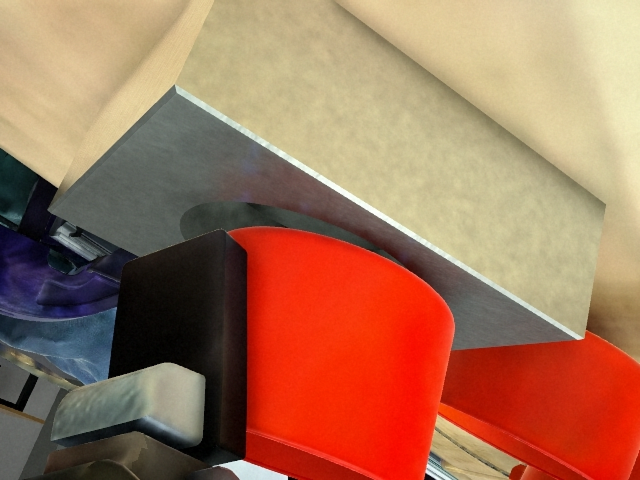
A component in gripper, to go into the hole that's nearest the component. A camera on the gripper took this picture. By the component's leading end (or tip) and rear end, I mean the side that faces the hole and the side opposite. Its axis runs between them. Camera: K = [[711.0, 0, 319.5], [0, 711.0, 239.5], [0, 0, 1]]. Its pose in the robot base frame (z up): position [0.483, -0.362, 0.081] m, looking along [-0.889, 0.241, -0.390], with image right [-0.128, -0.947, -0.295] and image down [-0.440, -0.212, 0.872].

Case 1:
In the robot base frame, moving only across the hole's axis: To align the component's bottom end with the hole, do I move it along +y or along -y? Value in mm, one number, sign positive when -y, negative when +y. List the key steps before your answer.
Move right ≈ -7.3 mm, along [-0.25, -0.97, 0.00]
Move farther from the camera ≈ 6.5 mm, along [-0.97, 0.25, 0.00]
y: -7.3 × -0.97 + 6.5 × 0.25 = 8.7 mm
Answer: -8.7
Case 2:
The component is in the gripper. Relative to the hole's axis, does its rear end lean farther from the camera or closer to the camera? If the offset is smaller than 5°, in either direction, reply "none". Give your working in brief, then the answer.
Leading end at (331, 284)
30 mm back along its center line: (283, 431)
If it were straight, that would be at (284, 431)
The difference has a component of 0.1 px farther from the camera
At about 0.78 px/mm, that's 0.1 / 0.78 = 0.1 mm
Its rear end leans asin(0.1 / 30) = 0° that way
Answer: none
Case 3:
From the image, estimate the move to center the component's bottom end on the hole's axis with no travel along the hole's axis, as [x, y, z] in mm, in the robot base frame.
[-4.5, 8.7, 0.0]
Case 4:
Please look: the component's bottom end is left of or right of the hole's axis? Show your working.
Leading end at (331, 284), hole at (299, 268)
Gap along the axis ≈ 3.5 mm
Pushed straight in, it lands at (336, 268)
Its miss has a component of 35.7 px right
Scale that way ≈ 4.87 px/mm
Offset = 35.7 / 4.87 = 7.3 mm
Answer: Right
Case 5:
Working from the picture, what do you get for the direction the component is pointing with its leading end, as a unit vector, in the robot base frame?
[0.00, -0.01, -1.00]
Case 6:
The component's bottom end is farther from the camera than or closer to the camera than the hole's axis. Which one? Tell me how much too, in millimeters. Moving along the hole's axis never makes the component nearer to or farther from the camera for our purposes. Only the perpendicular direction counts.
6.5 mm closer
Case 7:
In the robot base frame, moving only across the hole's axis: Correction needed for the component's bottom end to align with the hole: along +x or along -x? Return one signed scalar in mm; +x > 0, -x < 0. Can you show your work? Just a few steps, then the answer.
Move right ≈ -7.3 mm, along [-0.25, -0.97, 0.00]
Move farther from the camera ≈ 6.5 mm, along [-0.97, 0.25, 0.00]
x: -7.3 × -0.25 + 6.5 × -0.97 = -4.5 mm
Answer: -4.5
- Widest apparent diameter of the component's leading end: 251 px
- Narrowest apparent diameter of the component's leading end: 86 px
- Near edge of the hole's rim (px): (312, 217)
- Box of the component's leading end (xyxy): [215, 221, 454, 335]
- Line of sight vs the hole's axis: 70°
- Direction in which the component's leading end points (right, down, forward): [0.30, -0.87, 0.39]
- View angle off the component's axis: 70°
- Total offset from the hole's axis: 9.8 mm
